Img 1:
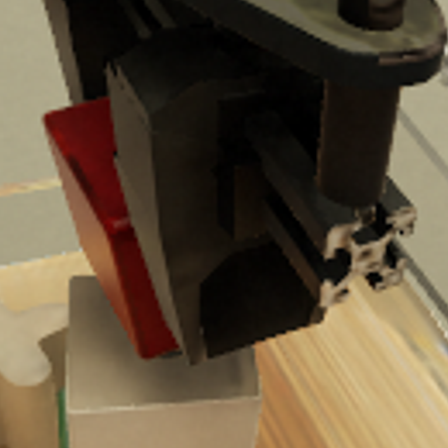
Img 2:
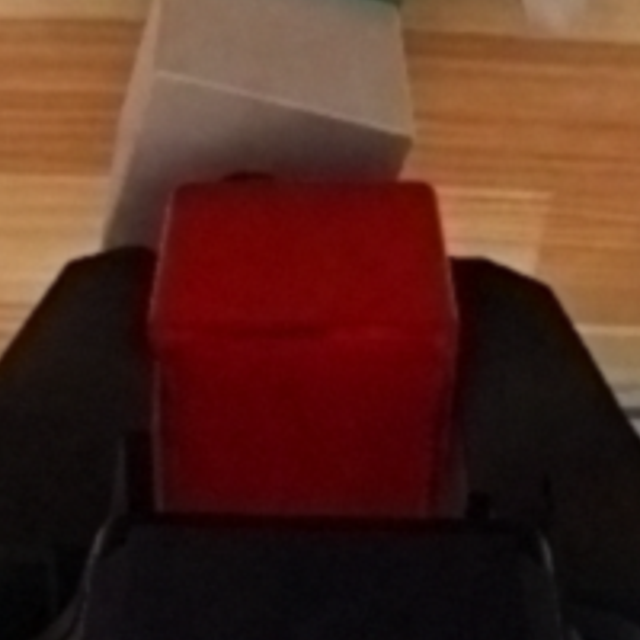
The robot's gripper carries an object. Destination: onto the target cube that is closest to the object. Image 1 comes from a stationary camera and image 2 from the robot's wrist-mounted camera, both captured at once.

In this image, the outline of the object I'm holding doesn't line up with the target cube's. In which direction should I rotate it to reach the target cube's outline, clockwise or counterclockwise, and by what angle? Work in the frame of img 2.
Clockwise, 17°.
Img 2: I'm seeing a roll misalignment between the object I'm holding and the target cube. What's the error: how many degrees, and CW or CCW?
17° CCW
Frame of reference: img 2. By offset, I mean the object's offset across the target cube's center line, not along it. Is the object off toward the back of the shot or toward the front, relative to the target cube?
Toward the back
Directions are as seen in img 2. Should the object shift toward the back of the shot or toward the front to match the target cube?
Toward the front
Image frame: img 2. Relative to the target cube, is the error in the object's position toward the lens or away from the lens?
Away from the lens
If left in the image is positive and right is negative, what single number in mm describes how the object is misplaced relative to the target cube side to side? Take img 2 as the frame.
-6 mm
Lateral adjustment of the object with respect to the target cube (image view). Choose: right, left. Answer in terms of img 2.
Left
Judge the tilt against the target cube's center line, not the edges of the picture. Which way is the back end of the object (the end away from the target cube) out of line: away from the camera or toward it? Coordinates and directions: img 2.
Toward it
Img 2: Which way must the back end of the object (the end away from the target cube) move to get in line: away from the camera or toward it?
Away from the camera
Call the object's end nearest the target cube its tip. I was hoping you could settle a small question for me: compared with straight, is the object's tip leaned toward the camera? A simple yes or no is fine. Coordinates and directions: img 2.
No
